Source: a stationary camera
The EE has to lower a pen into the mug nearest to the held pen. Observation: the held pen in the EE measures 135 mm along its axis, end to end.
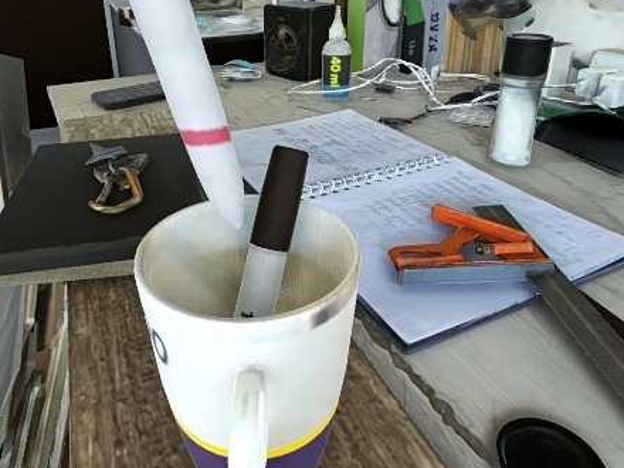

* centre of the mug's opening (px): [247, 248]
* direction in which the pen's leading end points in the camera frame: [0.23, 0.78, 0.58]
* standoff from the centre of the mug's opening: 1 mm
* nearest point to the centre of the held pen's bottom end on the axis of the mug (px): [246, 245]
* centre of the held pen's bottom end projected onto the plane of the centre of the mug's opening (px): [238, 231]
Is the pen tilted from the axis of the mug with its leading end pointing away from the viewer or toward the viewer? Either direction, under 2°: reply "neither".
away
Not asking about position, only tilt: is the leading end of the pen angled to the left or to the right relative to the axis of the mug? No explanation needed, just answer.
right
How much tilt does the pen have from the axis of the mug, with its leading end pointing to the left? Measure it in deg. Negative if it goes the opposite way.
-12
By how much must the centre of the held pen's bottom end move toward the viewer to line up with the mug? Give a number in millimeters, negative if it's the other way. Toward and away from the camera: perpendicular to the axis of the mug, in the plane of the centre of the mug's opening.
12
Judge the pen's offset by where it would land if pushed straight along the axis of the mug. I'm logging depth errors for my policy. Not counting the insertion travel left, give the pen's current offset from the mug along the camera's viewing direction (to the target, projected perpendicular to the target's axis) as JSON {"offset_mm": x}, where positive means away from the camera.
{"offset_mm": 12}
